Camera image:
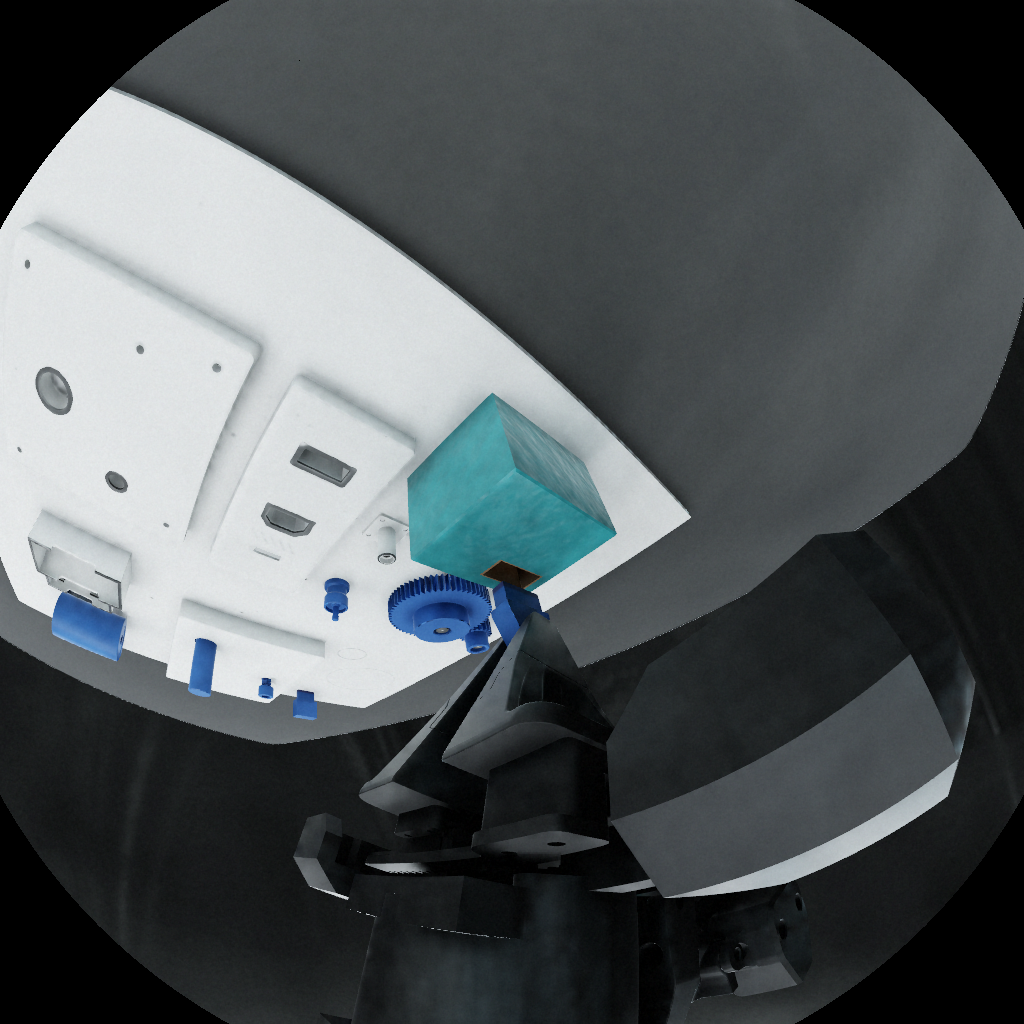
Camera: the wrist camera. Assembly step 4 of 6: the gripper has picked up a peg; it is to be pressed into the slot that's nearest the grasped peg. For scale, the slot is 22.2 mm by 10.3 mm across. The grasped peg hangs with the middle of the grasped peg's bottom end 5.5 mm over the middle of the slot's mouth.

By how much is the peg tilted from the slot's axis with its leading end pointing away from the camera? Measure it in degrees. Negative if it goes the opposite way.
7
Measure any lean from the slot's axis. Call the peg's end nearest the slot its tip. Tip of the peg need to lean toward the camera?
Yes
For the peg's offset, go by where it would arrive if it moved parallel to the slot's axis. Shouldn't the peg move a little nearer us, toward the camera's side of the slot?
Yes
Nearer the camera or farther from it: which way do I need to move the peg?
Nearer the camera.
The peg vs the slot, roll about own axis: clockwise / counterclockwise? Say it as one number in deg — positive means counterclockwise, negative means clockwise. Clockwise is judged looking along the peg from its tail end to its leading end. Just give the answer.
3
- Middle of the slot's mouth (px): [512, 575]
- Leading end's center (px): [515, 592]
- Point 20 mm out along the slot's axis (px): [523, 621]
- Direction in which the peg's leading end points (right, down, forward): [-0.18, -0.66, 0.73]
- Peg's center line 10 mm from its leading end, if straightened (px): [520, 615]
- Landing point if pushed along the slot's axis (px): [512, 580]
